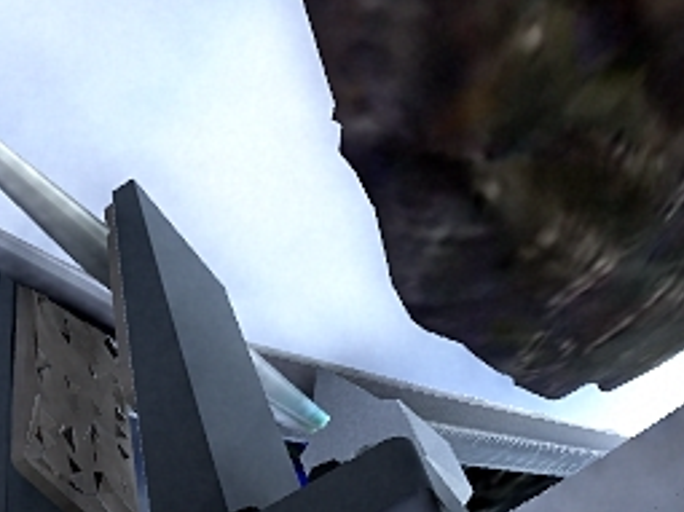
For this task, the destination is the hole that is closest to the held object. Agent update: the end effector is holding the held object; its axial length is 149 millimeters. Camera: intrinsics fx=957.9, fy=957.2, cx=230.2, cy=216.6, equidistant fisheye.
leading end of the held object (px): (316, 426)
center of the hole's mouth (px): (360, 456)
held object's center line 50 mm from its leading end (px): (217, 361)
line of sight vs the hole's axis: 26 degrees
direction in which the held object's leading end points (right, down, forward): [0.45, 0.43, 0.79]
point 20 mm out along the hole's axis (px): (328, 435)
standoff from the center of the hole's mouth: 24.3 mm
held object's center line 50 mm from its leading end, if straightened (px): (207, 353)
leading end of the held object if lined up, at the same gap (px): (321, 430)
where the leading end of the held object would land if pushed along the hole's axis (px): (356, 452)

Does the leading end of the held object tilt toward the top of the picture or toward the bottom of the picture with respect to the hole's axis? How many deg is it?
up, 2 degrees

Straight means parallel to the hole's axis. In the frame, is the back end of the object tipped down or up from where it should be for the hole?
down

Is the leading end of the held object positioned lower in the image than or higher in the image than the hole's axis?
higher

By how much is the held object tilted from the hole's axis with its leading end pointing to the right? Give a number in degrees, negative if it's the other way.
-2

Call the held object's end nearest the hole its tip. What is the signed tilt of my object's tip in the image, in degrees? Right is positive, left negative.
-2°
